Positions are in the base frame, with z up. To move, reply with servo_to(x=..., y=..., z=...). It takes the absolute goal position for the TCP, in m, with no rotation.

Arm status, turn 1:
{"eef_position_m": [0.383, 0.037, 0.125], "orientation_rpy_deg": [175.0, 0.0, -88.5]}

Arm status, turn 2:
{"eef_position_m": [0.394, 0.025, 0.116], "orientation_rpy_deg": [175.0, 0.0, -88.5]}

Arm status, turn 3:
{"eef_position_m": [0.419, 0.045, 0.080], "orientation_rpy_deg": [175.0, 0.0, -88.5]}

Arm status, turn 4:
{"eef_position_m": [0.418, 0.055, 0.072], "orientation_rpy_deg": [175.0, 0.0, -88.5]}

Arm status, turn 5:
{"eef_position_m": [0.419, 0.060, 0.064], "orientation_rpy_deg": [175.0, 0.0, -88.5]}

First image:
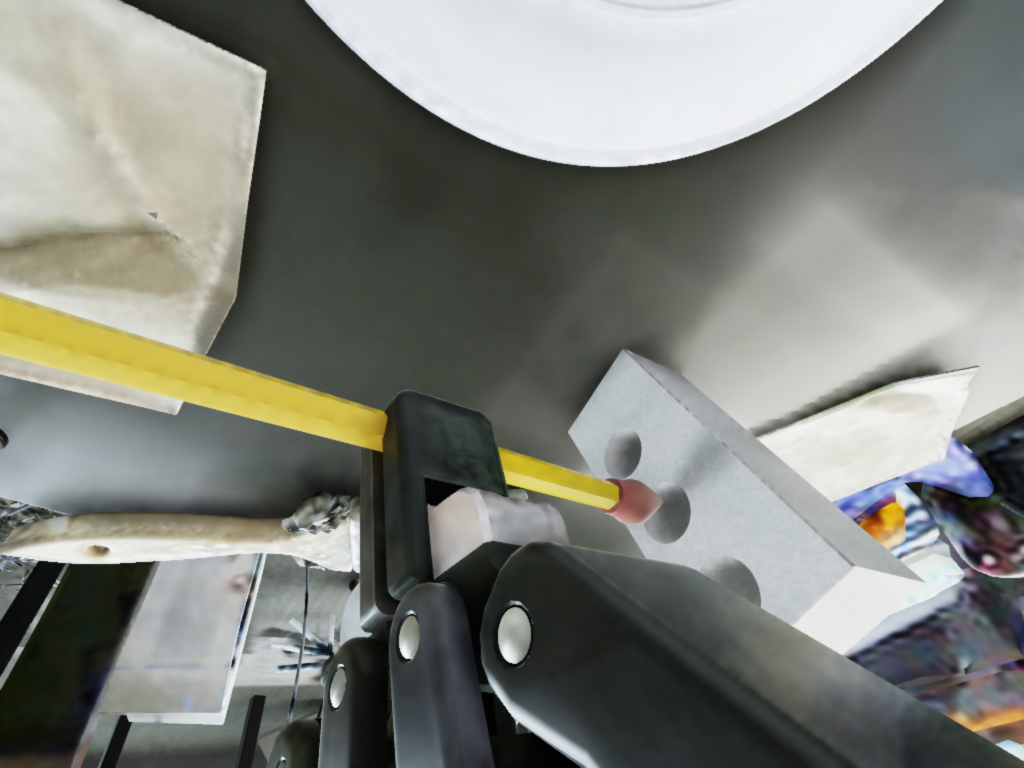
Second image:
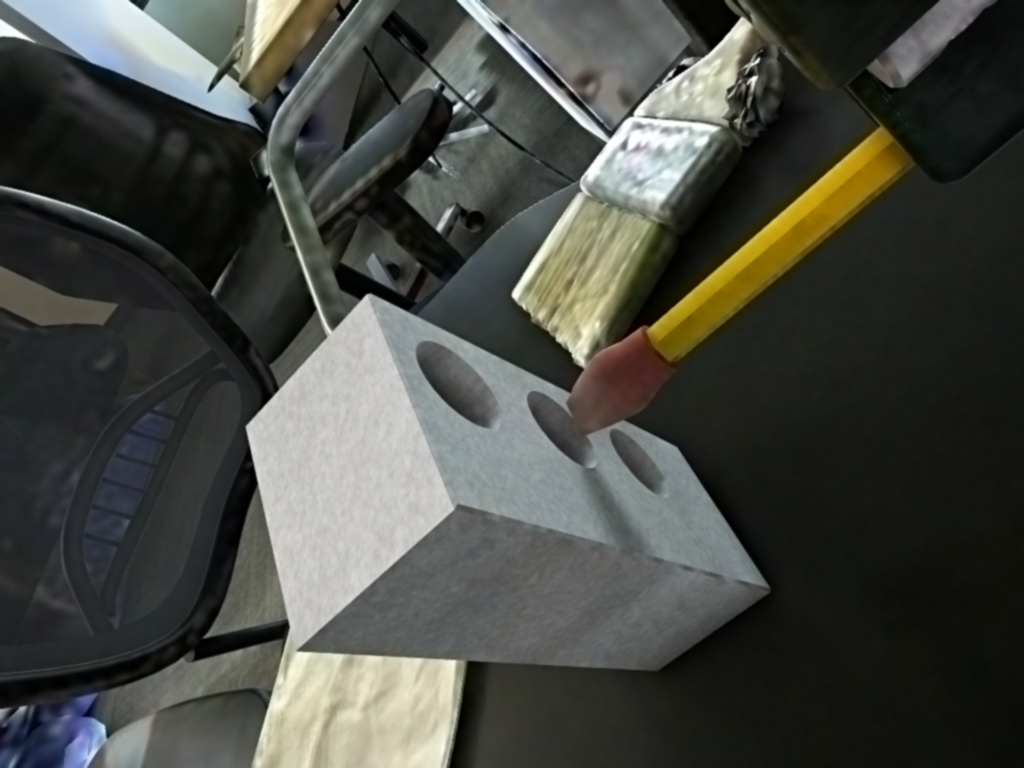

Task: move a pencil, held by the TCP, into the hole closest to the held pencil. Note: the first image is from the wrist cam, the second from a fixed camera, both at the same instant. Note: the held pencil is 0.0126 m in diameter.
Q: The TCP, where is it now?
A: [0.419, 0.060, 0.064]
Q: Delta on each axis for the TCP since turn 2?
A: [0.025, 0.035, -0.052]
